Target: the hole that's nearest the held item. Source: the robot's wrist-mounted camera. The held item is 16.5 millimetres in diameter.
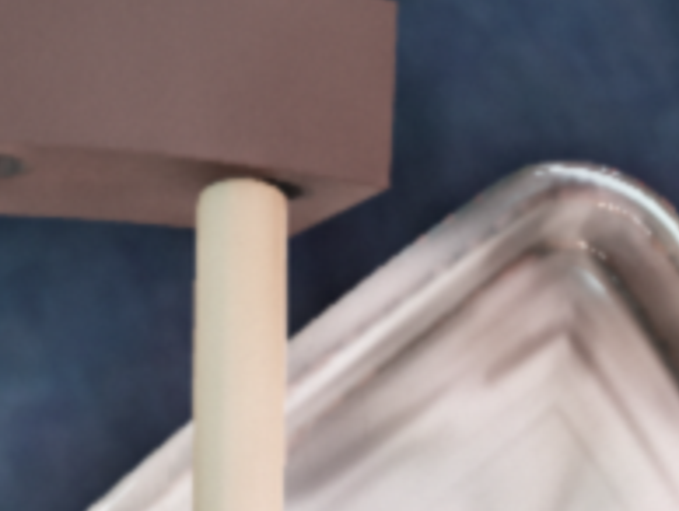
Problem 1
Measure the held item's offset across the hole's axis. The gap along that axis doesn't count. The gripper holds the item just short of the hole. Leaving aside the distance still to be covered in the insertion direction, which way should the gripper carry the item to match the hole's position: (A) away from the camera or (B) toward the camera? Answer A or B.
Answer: A

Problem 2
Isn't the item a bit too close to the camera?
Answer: Yes

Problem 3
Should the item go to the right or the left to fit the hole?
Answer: It should go to the right.

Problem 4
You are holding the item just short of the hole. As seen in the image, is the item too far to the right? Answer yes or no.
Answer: No

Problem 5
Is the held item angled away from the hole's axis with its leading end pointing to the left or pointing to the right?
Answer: Left

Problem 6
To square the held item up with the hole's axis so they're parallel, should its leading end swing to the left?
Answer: No

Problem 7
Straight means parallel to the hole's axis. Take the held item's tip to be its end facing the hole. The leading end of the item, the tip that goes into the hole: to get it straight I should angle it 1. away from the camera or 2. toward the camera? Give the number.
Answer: 2

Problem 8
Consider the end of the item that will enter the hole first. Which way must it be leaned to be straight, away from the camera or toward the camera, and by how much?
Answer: Toward the camera, 5.1°

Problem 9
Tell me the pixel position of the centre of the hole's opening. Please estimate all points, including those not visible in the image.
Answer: (260, 189)

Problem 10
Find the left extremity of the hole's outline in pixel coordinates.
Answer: (216, 186)

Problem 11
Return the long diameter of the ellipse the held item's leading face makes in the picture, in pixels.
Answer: 80 px

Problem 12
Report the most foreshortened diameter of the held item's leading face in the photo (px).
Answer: 26 px

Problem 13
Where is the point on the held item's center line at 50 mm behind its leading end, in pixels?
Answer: (238, 450)

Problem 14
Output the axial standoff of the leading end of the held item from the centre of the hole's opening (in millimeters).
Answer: 2.3 mm

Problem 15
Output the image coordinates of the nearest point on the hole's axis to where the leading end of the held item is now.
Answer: (259, 200)

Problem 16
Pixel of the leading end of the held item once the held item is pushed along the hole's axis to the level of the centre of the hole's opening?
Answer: (243, 176)
